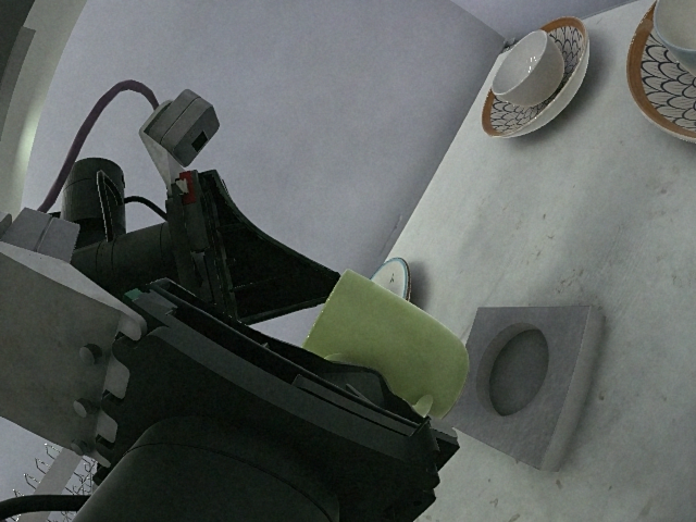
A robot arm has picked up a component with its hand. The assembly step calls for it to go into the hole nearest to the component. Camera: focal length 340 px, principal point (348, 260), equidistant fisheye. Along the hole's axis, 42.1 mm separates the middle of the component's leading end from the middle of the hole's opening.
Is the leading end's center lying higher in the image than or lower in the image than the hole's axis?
lower
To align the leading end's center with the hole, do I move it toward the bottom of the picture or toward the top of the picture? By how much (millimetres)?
up, 29 mm
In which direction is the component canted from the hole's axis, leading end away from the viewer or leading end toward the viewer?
toward
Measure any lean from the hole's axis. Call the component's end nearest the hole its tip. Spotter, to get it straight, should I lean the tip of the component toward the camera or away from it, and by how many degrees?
Away from the camera, 15°
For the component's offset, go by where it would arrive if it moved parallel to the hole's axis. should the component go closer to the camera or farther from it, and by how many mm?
closer to the camera, 9 mm
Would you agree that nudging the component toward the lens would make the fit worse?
No
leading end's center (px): (447, 388)
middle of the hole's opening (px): (509, 368)
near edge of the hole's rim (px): (545, 378)
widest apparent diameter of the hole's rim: 99 px
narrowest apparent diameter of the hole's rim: 66 px
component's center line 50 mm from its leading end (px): (385, 357)
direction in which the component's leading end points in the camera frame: [0.88, 0.48, -0.05]
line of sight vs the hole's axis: 45°
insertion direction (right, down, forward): [0.88, 0.43, 0.22]
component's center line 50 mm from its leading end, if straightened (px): (388, 367)
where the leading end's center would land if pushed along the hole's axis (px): (487, 401)
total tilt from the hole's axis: 15°
